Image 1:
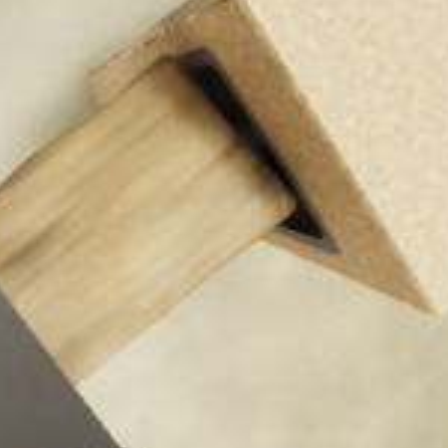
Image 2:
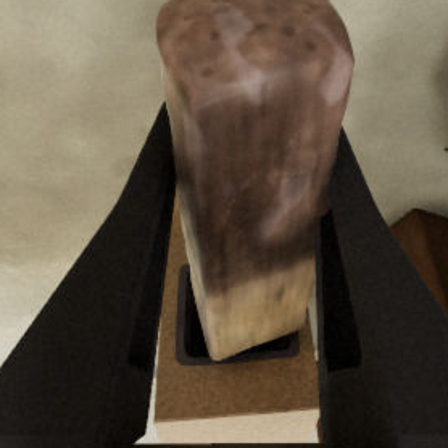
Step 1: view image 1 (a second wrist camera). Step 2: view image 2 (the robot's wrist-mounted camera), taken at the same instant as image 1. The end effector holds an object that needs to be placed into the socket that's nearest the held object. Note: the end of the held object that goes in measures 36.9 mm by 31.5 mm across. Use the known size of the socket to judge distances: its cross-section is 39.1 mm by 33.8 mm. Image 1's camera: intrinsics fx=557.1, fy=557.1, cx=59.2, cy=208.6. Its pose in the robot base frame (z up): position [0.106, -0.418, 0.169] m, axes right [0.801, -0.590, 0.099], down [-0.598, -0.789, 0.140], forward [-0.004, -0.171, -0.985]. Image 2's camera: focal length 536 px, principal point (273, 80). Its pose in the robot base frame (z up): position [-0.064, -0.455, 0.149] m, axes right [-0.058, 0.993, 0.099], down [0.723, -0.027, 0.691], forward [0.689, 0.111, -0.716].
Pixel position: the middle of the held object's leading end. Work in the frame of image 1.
(215, 142)

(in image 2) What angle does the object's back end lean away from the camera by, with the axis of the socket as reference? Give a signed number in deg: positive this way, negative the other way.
-3

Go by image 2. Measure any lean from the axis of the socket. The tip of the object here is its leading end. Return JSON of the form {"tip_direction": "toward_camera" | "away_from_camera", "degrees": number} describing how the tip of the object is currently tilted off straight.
{"tip_direction": "away_from_camera", "degrees": 3}

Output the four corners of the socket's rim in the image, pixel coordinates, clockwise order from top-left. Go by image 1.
(156, 78), (212, 61), (330, 244), (248, 214)

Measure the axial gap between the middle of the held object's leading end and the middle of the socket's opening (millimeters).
2.2 mm

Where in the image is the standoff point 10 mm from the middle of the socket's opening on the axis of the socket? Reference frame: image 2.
(236, 296)

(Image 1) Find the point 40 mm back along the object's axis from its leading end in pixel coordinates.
(58, 267)

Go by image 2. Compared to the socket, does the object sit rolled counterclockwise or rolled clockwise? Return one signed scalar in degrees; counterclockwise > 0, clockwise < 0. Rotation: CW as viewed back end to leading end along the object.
15

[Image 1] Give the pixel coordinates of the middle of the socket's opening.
(233, 151)

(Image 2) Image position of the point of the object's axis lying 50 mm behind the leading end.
(247, 244)

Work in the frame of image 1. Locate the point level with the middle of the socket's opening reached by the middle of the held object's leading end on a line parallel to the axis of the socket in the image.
(223, 136)

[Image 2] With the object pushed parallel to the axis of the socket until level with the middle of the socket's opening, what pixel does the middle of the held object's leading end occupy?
(246, 308)

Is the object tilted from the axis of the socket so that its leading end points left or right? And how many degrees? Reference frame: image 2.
right, 1 deg

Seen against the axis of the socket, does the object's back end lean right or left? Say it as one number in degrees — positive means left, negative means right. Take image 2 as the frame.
1

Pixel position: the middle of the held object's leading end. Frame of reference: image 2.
(246, 305)

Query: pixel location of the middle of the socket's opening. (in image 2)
(236, 308)

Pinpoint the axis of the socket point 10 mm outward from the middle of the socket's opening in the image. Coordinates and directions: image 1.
(193, 181)

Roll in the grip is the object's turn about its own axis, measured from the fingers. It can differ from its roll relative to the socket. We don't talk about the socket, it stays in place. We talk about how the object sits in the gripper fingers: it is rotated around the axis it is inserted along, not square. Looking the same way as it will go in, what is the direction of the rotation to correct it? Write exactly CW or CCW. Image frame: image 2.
CW

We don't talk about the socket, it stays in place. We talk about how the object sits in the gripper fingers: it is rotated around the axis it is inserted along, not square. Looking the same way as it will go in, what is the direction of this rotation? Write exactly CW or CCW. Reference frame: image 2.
CCW
